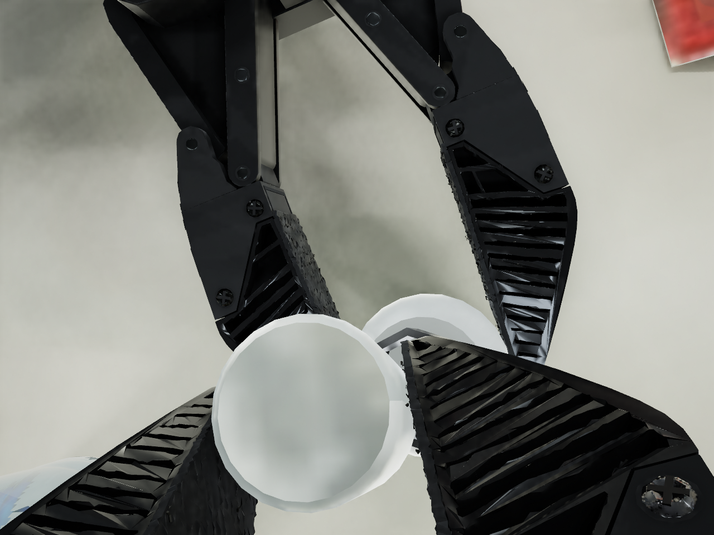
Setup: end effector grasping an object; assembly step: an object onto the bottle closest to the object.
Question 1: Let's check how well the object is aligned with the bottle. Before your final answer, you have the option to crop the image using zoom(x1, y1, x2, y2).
zoom(100, 95, 540, 535)
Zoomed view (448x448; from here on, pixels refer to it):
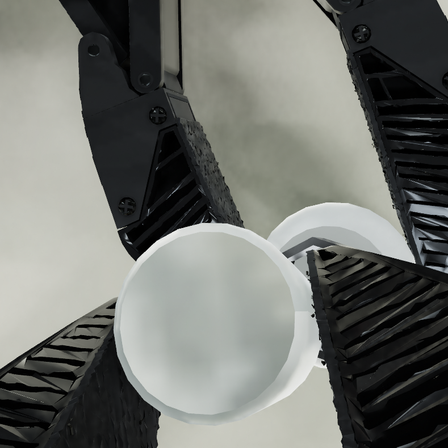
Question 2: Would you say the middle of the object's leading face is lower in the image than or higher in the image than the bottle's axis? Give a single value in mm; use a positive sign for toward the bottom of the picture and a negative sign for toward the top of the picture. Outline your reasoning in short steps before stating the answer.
Leading end at [243, 326], bottle at [317, 297]
Gap along the axis ≈ 8.9 mm
Pushed straight on, it lands at [253, 321]
Its miss has a component of 24.7 px toward the bottom of the picture
Scale that way ≈ 5.59 px/mm
Offset = 24.7 / 5.59 = 4.4 mm
=> 4.4
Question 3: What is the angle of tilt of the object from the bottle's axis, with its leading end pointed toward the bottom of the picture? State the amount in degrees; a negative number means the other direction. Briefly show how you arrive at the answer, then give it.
Leading end at [243, 326]
20 mm back along its center line: [216, 322]
If it were straight, that would be at [214, 342]
The difference has a component of 20.0 px toward the top of the picture
At about 7.15 px/mm, that's 20.0 / 7.15 = 2.8 mm
Its tail end leans asin(2.8 / 20) = 8° that way, so its leading end points toward the bottom of the picture
=> 8
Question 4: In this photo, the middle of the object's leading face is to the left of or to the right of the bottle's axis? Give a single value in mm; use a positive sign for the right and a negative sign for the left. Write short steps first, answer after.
Leading end at [243, 326], bottle at [317, 297]
Gap along the axis ≈ 8.9 mm
Pushed straight on, it lands at [253, 321]
Its miss has a component of 64.6 px to the left
Scale that way ≈ 5.47 px/mm
Offset = 64.6 / 5.47 = 11.8 mm
=> -11.8
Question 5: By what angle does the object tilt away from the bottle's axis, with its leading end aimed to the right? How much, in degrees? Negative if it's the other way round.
-1
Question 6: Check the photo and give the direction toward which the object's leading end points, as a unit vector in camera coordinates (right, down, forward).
[0.16, 0.24, 0.96]
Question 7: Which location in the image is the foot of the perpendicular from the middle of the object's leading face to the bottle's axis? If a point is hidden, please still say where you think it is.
[312, 301]
